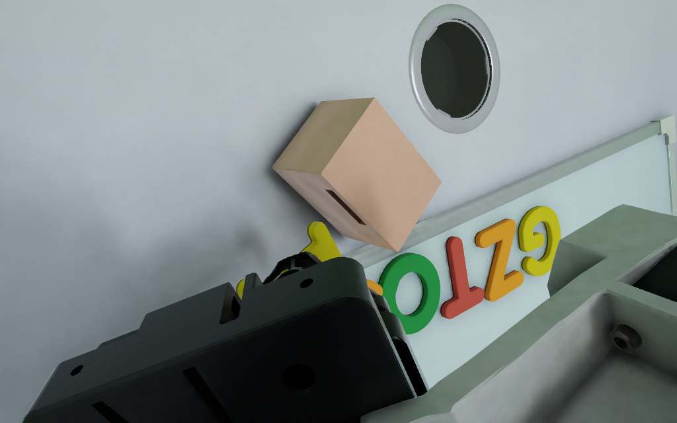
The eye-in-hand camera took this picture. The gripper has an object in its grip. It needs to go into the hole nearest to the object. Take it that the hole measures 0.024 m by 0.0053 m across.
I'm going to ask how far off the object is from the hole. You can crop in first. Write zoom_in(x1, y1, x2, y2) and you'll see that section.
zoom_in(280, 170, 400, 290)
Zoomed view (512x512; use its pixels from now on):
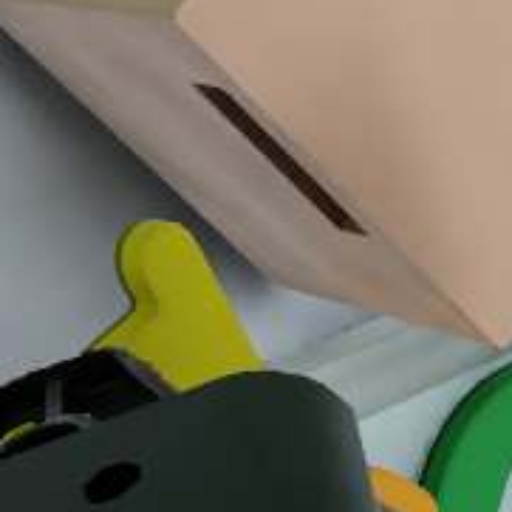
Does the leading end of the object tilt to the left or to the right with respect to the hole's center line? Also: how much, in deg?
12° right
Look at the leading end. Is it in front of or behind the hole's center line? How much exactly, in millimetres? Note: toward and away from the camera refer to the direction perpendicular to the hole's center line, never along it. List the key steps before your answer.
Leading end at (222, 305), hole at (283, 161)
Gap along the axis ≈ 14.9 mm
Pushed straight in, it lands at (307, 179)
Its miss has a component of 1.3 px away from the viewer
Scale that way ≈ 2.95 px/mm
Offset = 1.3 / 2.95 = 0.4 mm
So: 0.4 mm behind
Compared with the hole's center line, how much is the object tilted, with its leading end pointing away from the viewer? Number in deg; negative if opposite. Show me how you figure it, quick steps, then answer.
If it were straight, the object would be seen about 78° from end-on
It's seen about 60° from end-on
Its back end leans 78 - 60 = 18° toward the viewer, so its leading end points away from the viewer
So: 18
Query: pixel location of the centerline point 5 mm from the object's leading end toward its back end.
(188, 337)
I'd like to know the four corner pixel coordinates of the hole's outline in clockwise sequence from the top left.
(190, 82), (222, 87), (372, 238), (339, 230)
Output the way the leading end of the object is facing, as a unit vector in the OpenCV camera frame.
[0.63, -0.56, 0.54]
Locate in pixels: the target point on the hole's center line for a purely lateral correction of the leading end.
(198, 287)
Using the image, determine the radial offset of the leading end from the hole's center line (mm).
2.9
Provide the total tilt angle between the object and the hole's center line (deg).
22
